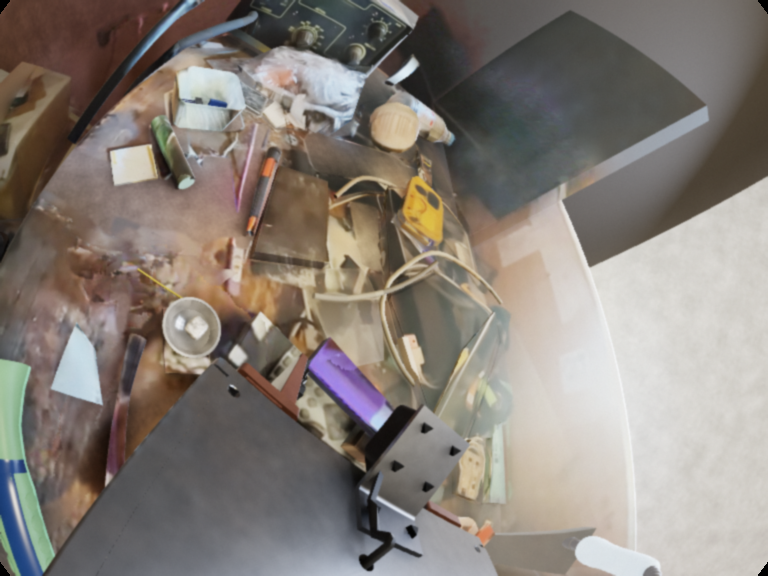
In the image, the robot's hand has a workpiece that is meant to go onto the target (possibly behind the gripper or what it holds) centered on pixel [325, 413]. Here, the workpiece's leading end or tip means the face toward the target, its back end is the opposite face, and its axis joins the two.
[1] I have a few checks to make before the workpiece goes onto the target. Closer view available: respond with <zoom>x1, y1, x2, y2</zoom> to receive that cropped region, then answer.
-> <zoom>130, 250, 430, 550</zoom>
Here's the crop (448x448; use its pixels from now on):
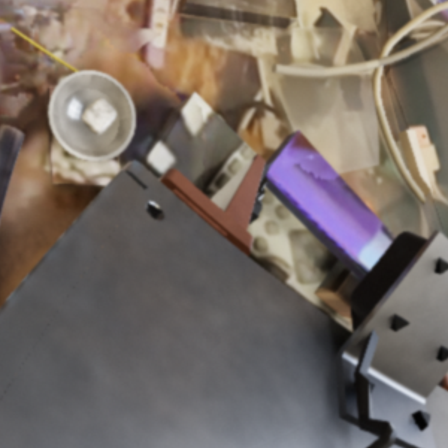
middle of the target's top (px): [291, 244]
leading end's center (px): [327, 213]
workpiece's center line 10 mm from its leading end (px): [341, 210]
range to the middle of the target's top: 21.9 cm
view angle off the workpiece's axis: 33°
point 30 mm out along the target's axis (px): [333, 238]
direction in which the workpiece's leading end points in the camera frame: [-0.62, 0.37, 0.69]
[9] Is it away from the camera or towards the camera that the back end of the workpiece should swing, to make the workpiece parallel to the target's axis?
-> away
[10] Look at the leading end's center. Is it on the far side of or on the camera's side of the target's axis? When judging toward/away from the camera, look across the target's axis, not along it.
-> far side
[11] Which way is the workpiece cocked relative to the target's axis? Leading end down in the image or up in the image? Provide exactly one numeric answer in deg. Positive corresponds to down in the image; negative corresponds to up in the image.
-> 0
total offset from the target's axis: 1.1 cm
